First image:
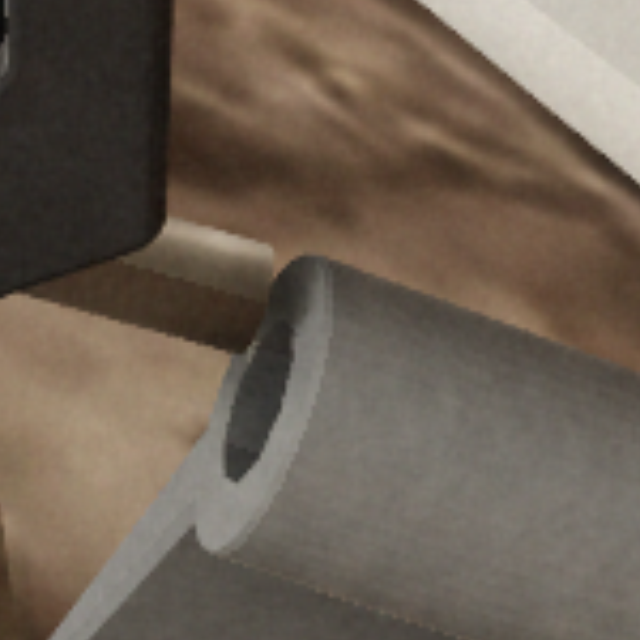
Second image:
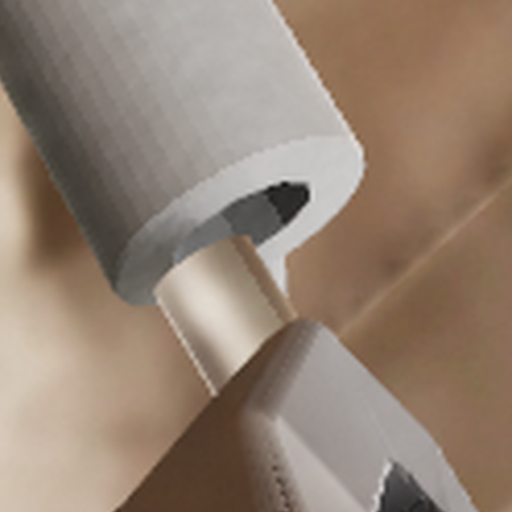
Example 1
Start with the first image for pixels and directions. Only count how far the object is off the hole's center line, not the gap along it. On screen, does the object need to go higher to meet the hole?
No
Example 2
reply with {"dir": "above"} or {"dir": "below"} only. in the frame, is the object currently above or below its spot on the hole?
{"dir": "above"}
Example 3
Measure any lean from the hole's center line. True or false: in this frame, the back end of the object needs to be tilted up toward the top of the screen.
True
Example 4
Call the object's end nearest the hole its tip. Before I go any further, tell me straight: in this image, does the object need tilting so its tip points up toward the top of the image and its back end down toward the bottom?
No
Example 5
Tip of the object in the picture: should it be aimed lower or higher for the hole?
lower
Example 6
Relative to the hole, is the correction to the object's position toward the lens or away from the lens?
Away from the lens
